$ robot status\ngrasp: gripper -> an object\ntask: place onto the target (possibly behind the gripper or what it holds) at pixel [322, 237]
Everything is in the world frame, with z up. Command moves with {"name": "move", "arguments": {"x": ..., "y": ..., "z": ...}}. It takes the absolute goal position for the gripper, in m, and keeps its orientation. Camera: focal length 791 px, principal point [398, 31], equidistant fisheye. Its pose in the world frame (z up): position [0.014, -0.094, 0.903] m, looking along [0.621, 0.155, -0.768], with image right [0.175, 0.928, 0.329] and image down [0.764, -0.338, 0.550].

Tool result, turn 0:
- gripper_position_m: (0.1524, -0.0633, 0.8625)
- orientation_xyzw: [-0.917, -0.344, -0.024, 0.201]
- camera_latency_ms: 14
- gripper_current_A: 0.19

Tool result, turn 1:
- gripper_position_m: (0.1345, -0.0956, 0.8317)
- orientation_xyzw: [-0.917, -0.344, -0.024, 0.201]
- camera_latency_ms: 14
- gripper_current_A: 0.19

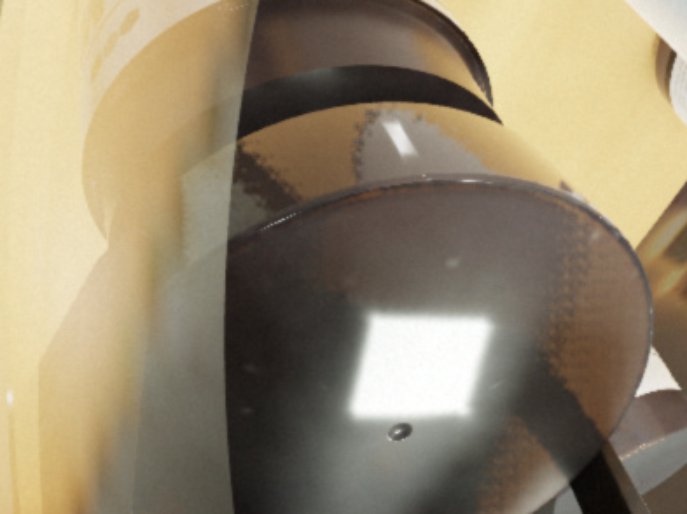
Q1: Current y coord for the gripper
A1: -0.0956
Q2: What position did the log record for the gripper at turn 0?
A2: (0.1524, -0.0633, 0.8625)
